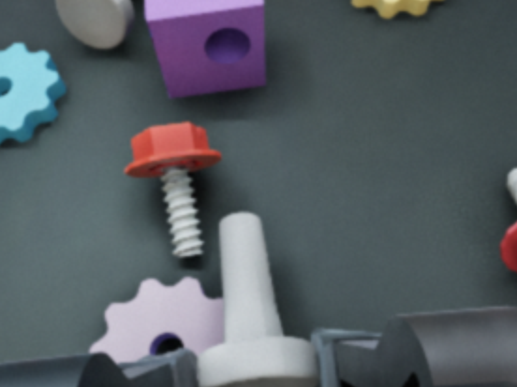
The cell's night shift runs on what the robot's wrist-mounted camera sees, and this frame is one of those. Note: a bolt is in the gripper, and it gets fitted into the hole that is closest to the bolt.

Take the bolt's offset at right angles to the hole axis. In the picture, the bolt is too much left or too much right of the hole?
Too much left

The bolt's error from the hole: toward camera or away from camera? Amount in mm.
Away from camera, 4 mm.

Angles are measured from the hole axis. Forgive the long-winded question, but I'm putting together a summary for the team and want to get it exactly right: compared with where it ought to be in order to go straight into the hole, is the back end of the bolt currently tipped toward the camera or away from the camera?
Toward

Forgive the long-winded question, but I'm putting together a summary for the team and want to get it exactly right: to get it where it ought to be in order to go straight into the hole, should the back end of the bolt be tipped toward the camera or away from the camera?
Away

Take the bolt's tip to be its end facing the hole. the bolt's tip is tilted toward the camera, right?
no
